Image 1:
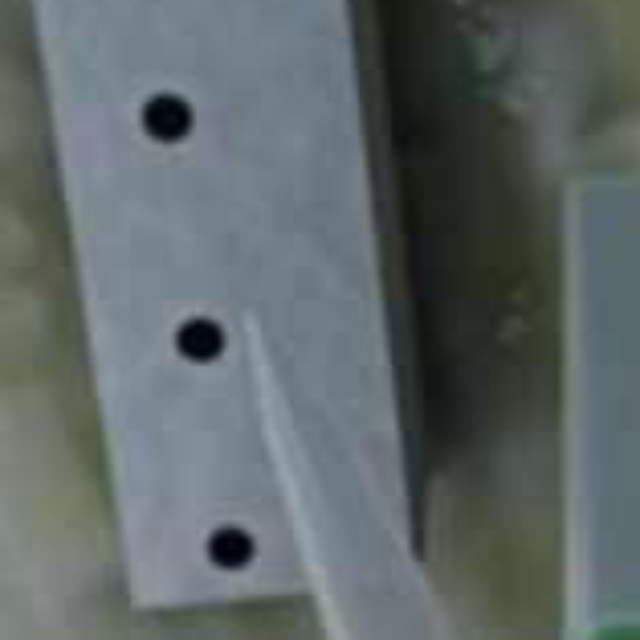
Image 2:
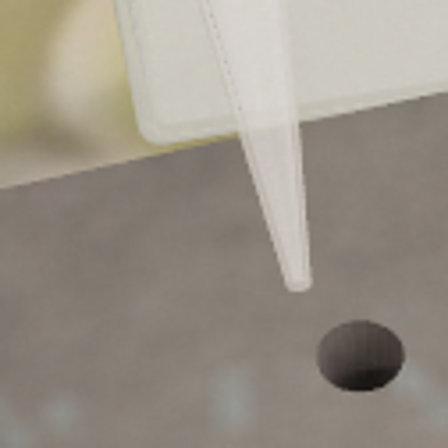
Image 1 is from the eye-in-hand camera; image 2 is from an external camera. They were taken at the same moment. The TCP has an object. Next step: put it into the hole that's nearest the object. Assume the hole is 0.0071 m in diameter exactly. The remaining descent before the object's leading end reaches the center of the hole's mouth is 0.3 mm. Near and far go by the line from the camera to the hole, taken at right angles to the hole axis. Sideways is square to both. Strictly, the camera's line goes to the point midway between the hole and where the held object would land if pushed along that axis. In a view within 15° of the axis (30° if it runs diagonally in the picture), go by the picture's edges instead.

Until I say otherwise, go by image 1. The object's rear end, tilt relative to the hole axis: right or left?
right

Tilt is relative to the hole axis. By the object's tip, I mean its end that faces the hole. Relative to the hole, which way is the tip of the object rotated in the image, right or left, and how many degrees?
Left, 14 degrees

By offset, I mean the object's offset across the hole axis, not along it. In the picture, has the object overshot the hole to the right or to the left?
It has overshot to the right.

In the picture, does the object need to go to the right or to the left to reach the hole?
It needs to go to the left.

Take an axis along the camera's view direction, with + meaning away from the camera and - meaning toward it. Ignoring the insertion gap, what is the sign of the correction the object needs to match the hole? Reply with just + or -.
+

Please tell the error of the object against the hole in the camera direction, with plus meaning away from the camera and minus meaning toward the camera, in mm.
-6.1 mm

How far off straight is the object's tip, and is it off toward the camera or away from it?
10°, away from the camera

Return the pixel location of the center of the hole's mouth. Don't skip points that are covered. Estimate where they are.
(200, 340)

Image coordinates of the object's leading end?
(256, 317)

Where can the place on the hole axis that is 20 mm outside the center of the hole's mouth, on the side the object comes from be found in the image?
(173, 409)

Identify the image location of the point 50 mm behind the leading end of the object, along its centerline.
(320, 472)

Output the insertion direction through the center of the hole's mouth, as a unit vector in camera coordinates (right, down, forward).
[-0.05, -0.25, 0.97]

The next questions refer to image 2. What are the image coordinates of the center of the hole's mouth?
(360, 355)

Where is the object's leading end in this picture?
(299, 284)

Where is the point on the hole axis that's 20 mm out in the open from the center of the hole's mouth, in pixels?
(355, 194)

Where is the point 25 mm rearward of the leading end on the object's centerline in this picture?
(247, 18)

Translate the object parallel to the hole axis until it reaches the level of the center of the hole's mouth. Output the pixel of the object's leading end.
(299, 287)

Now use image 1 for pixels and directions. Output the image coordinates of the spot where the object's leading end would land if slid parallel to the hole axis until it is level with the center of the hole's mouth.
(256, 316)

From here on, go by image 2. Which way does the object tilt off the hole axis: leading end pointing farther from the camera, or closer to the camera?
closer

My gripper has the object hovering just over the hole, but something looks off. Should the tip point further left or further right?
Further left.

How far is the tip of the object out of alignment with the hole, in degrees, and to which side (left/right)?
6 degrees, right
